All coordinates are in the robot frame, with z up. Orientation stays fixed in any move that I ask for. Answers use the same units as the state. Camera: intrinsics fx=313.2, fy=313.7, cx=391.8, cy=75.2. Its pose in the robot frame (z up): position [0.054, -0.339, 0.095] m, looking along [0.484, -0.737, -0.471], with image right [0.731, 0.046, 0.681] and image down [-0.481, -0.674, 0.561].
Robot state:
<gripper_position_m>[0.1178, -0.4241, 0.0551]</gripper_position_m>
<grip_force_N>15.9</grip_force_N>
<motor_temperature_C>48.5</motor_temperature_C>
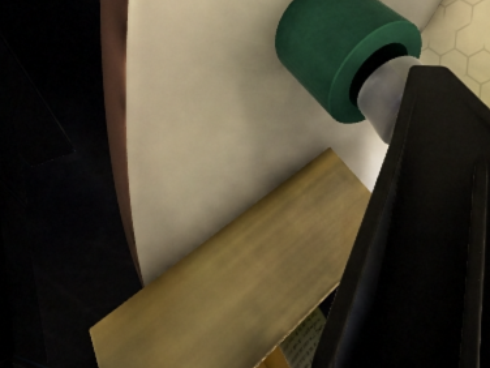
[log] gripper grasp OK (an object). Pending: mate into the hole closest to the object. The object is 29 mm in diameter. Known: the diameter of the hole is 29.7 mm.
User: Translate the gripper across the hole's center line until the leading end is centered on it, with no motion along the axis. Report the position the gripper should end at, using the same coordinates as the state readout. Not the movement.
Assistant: [0.1170, -0.4222, 0.0551]

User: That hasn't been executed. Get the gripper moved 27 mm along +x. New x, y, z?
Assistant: [0.1448, -0.4241, 0.0551]
